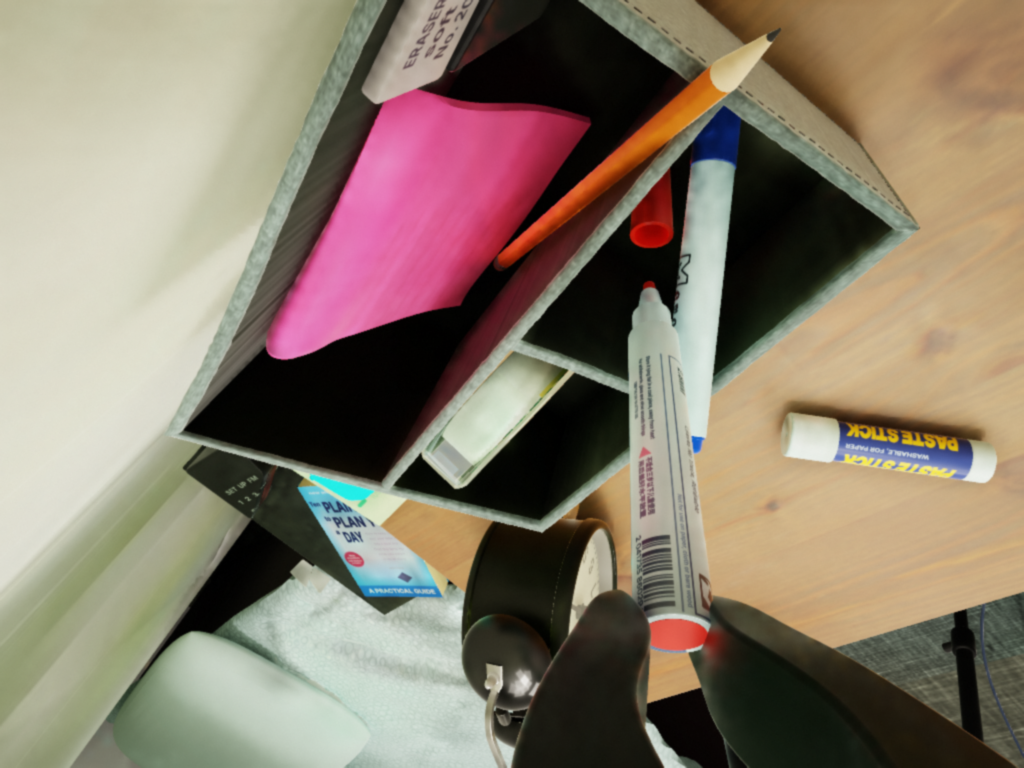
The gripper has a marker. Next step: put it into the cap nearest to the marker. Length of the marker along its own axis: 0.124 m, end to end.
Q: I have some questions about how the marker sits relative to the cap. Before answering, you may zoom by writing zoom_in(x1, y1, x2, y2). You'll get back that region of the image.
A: zoom_in(580, 180, 770, 370)
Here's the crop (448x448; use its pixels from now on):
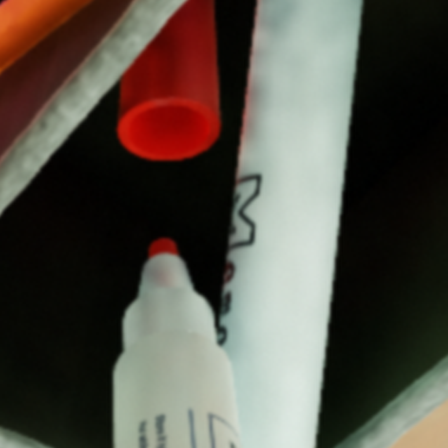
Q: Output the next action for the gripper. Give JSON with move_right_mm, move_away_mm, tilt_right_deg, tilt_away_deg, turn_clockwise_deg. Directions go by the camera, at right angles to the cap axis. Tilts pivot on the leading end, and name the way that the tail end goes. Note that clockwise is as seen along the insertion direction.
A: {"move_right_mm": 0.6, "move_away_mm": 3.5, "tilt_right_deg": -3, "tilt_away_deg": 22, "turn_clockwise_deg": 0}
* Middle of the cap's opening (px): [168, 130]
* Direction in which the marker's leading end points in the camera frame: [0.11, -0.68, 0.72]
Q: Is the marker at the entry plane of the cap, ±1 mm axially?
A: No
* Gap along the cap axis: 23.0 mm
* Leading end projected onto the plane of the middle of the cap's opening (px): [164, 116]
